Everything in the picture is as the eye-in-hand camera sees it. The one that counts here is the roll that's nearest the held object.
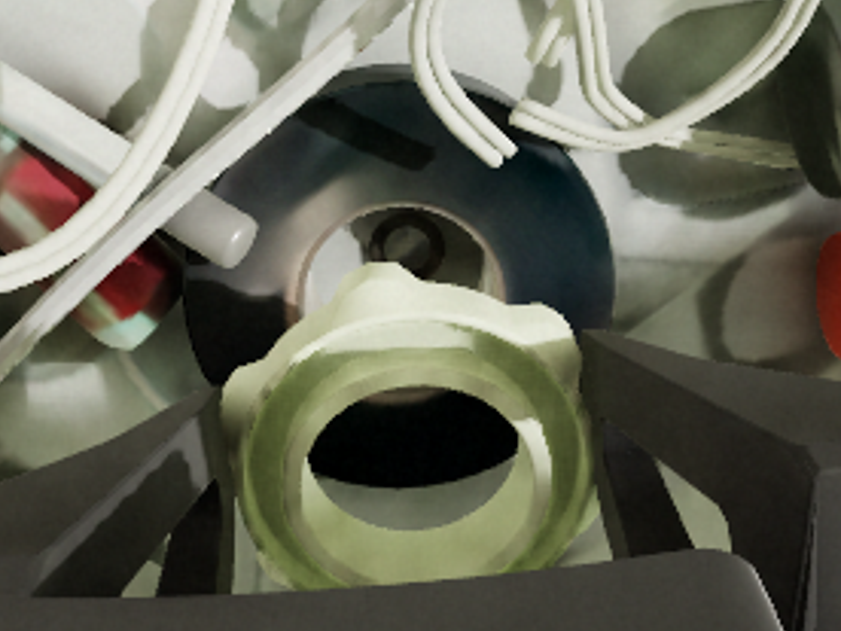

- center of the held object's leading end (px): (412, 440)
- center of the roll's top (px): (401, 300)
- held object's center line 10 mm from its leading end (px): (415, 474)
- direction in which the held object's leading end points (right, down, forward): [0.00, -0.20, 0.98]
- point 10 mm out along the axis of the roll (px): (403, 321)
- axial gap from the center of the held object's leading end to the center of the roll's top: 42.8 mm
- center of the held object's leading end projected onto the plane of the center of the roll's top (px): (402, 328)
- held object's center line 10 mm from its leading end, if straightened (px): (415, 474)
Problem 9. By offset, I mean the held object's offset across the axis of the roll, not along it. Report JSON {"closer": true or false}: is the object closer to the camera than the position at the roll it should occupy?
{"closer": false}
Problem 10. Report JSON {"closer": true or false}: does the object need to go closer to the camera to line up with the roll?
{"closer": true}
